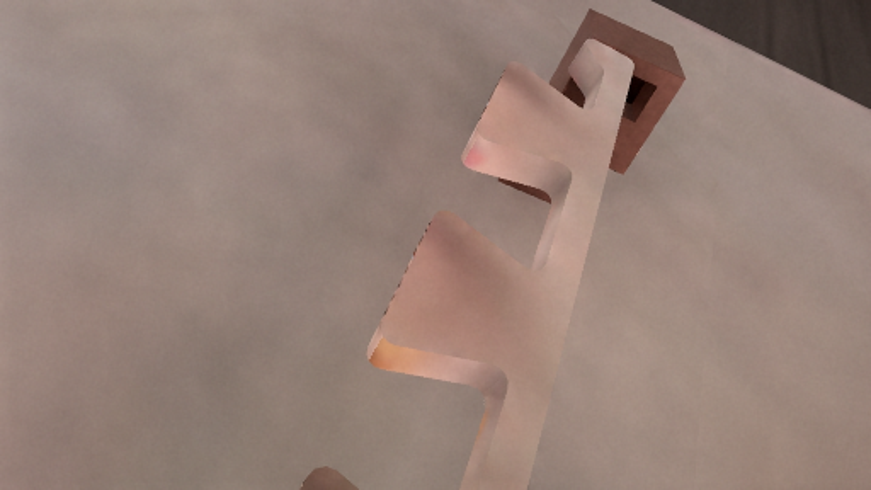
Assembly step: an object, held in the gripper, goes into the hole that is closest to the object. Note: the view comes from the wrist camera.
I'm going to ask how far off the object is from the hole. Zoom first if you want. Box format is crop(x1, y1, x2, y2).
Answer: crop(480, 0, 690, 210)
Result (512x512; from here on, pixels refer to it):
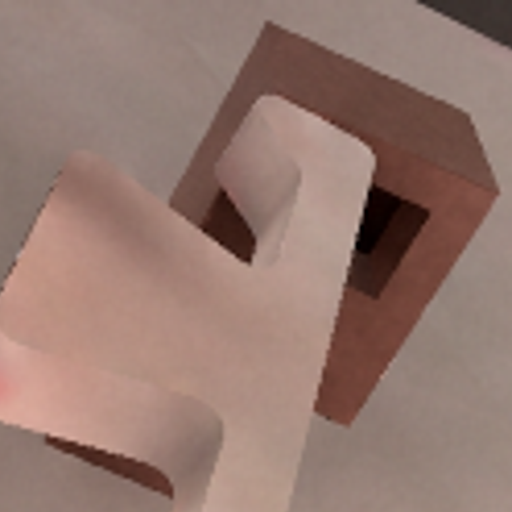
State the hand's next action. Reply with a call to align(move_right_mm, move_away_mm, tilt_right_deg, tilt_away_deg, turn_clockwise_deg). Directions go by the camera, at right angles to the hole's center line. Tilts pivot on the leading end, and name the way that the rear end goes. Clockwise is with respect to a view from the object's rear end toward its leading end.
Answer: align(3.2, 12.2, 13, -11, -2)
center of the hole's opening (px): (339, 227)
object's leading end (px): (297, 151)
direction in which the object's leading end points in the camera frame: [0.33, -0.71, 0.62]
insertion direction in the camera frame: [0.18, -0.56, 0.81]
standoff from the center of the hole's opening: 9.1 mm
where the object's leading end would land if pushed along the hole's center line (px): (294, 123)
